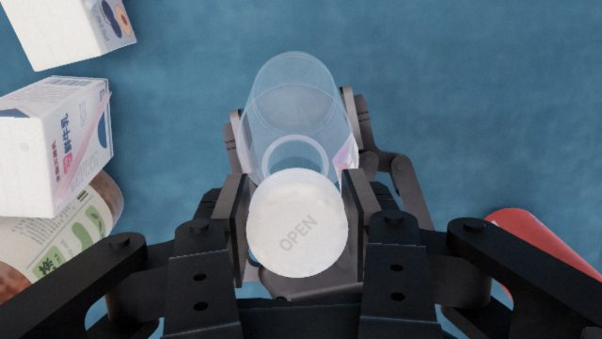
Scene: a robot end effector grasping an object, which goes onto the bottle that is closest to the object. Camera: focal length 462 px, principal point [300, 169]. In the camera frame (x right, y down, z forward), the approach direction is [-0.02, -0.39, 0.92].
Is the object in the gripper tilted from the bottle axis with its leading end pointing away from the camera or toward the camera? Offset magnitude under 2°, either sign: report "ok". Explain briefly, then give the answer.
Leading end at [296, 213]
10 mm back along its center line: [297, 224]
If it were straight, that would be at [297, 227]
The difference has a component of 3.0 px toward the camera
At about 2.66 px/mm, that's 3.0 / 2.66 = 1.1 mm
Its rear end leans asin(1.1 / 10) = 6° that way, so its leading end points away from the camera
So: Away
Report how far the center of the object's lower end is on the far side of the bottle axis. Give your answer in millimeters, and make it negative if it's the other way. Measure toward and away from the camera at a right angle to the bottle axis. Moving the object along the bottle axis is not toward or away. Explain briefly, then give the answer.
Leading end at [296, 213], bottle at [295, 167]
Gap along the axis ≈ 48.4 mm
Pushed straight on, it lands at [295, 162]
Its miss has a component of 5.8 px toward the camera
Scale that way ≈ 2.07 px/mm
Offset = 5.8 / 2.07 = 2.8 mm
So: -2.8
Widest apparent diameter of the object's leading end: 95 px
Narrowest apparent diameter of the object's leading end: 88 px
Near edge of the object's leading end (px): [295, 167]
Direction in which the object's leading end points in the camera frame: [-0.02, -0.28, 0.96]
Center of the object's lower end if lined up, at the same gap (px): [297, 220]
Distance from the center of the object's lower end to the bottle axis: 2.8 mm
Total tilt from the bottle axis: 7°
